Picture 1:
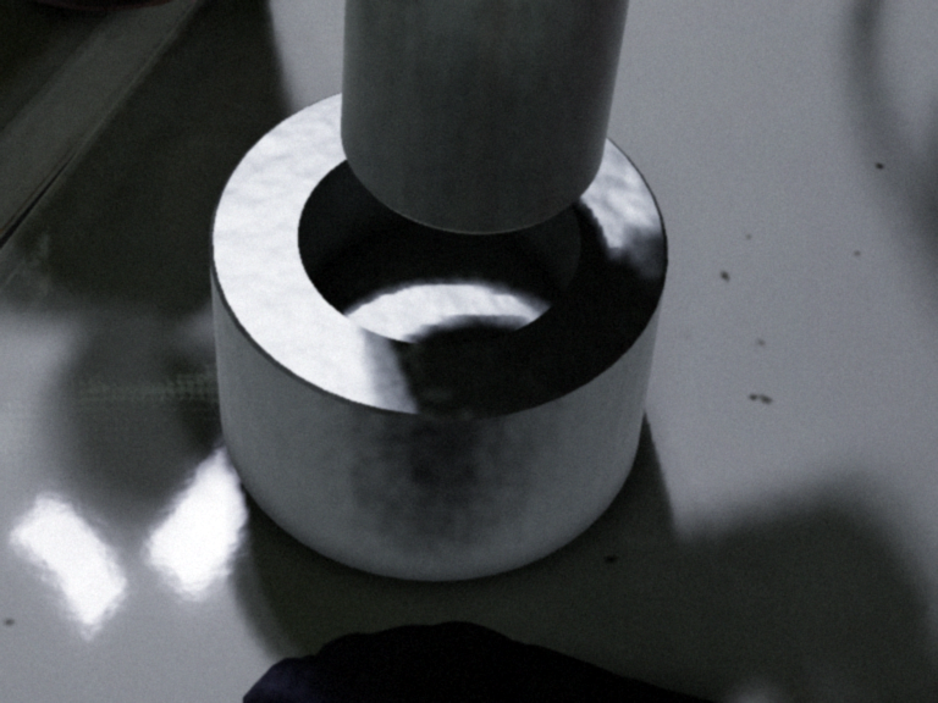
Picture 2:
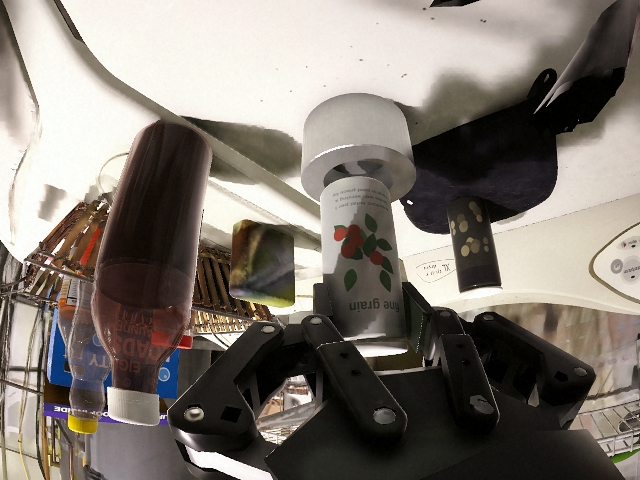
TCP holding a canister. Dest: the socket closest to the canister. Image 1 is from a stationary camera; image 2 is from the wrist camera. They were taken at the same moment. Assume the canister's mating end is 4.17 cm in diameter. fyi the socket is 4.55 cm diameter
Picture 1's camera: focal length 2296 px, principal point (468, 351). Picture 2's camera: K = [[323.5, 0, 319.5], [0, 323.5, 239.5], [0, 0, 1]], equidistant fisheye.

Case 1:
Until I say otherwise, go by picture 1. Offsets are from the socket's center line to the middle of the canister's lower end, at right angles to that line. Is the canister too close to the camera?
No.

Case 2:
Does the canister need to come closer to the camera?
Yes.

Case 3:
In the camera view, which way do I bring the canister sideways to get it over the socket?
To the left

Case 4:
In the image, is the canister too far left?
No
